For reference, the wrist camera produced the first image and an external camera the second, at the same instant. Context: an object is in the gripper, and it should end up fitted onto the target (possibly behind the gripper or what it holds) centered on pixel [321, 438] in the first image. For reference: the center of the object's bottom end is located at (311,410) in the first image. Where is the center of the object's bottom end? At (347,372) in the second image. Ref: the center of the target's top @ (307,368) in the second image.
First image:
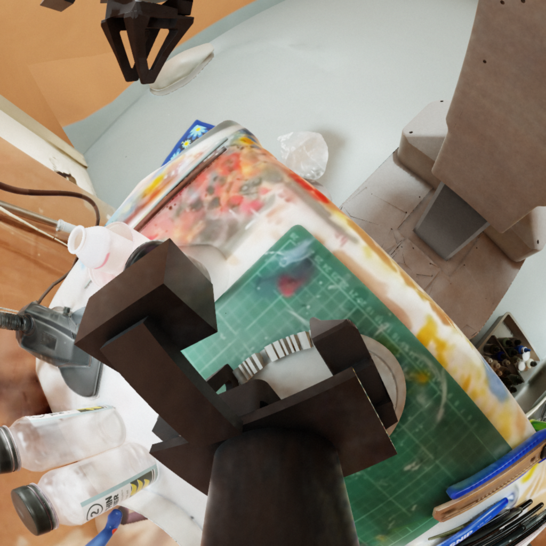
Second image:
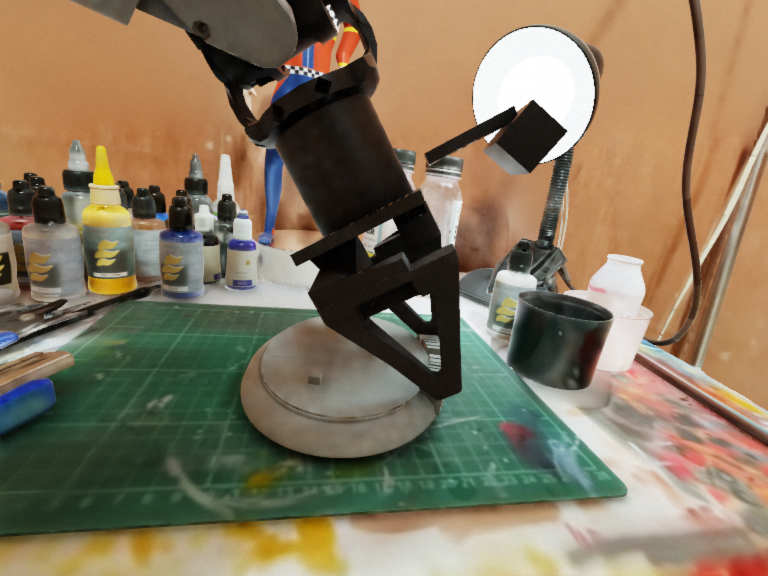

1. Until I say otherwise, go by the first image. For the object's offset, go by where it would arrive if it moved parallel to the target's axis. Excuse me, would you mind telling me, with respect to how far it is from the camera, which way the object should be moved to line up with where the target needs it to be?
Farther from the camera
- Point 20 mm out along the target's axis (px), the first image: (319,448)
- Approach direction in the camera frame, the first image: [0.25, 0.21, 0.95]
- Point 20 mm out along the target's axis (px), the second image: (309,340)
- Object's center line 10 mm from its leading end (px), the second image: (349,357)
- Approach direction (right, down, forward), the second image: [-0.12, 0.95, 0.29]
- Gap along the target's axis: 4.1 mm
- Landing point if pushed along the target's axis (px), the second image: (347,377)
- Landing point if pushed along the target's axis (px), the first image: (311,409)
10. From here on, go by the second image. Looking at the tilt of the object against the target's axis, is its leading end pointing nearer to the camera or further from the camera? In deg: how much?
1 deg nearer
